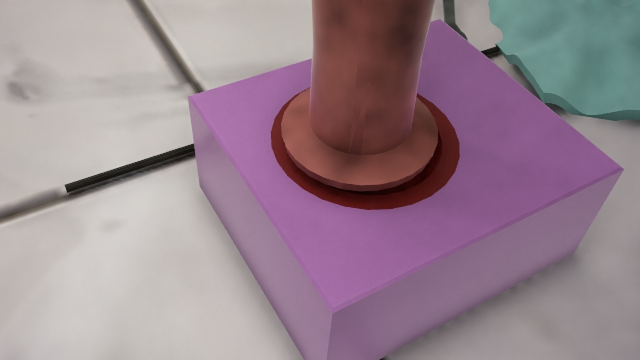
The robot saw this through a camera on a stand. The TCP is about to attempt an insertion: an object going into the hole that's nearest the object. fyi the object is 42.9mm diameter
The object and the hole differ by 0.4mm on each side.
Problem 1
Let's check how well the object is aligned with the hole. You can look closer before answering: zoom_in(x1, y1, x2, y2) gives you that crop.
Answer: zoom_in(150, 0, 490, 340)
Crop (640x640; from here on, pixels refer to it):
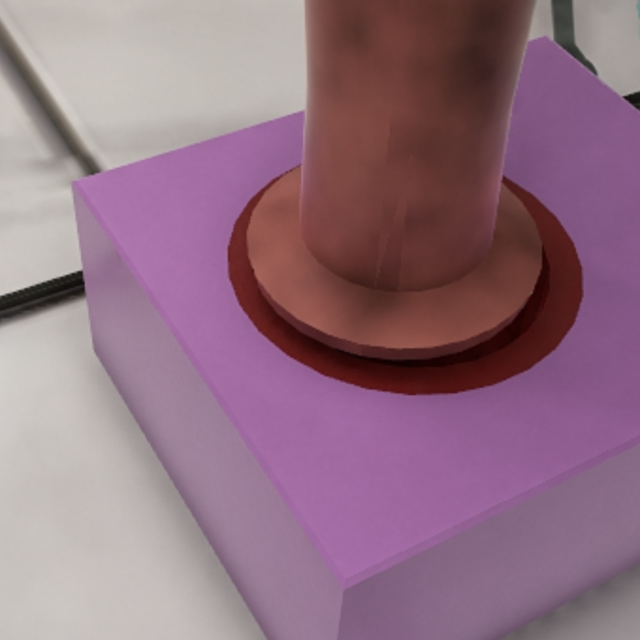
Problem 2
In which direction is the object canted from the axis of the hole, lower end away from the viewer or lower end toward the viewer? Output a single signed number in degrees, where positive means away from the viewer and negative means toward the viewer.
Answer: 0
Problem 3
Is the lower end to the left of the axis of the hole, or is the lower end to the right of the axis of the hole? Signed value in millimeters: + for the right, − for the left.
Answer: -1.9
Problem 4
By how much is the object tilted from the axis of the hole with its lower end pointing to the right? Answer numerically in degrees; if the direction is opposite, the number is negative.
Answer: 1
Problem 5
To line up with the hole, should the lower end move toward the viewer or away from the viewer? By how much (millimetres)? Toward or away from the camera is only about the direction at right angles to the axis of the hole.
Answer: Away, 2.7 mm
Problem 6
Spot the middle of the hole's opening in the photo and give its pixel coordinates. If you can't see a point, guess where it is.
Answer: (405, 258)
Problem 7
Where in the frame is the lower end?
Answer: (393, 253)
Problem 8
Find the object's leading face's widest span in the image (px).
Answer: 288 px
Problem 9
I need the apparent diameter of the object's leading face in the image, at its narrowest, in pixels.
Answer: 197 px
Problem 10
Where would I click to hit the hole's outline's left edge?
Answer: (262, 239)
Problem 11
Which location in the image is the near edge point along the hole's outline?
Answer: (390, 366)
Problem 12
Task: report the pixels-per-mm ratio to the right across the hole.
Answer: 6.6
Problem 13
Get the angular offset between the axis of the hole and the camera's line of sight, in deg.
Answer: 47°
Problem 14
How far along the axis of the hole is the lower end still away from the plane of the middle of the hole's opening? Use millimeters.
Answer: 3.2 mm
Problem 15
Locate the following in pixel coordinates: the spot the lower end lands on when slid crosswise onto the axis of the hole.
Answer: (407, 243)
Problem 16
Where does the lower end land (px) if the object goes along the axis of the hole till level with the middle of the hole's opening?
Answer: (390, 269)
